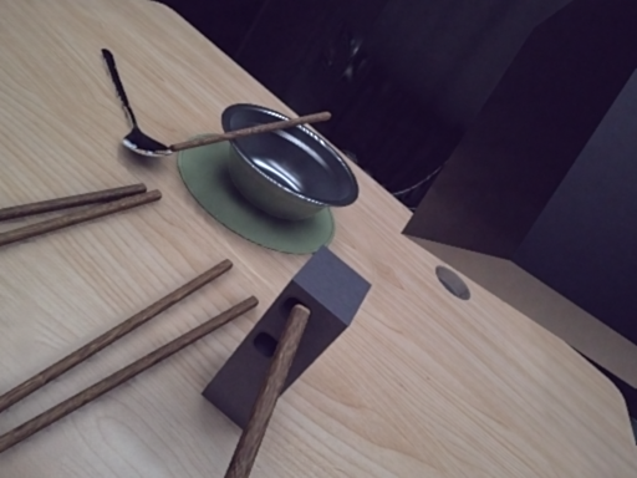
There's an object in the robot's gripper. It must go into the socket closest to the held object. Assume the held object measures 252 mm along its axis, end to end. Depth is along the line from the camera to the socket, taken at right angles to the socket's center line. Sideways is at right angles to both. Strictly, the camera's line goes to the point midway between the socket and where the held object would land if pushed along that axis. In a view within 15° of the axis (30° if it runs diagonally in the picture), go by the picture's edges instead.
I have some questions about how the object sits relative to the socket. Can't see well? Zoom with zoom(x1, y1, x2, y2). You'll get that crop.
zoom(240, 250, 370, 380)
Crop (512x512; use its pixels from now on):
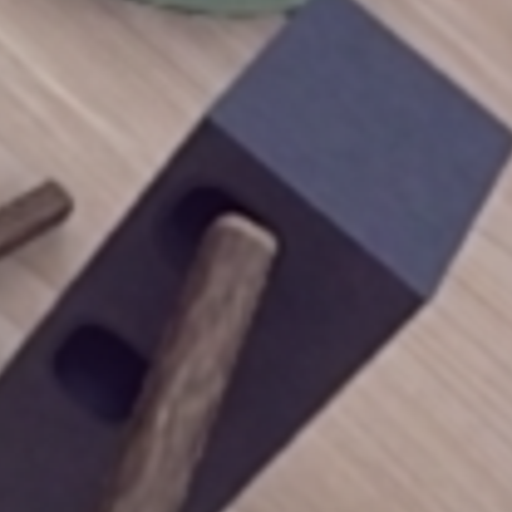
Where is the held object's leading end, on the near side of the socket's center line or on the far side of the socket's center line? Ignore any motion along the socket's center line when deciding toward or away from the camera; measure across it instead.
near side
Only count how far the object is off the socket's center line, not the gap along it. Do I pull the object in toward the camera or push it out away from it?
Push it out away from the camera, 6.7 mm.
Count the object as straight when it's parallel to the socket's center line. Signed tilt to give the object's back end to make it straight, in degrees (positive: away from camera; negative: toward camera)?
-7°
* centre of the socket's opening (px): [216, 239]
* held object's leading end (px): [240, 241]
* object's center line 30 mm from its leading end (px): [153, 462]
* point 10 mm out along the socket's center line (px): [179, 287]
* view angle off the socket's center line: 39 degrees
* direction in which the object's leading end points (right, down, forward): [0.24, -0.57, 0.79]
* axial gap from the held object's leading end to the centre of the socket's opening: 5.8 mm
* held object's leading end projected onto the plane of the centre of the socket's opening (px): [261, 214]
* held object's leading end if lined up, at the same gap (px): [195, 266]
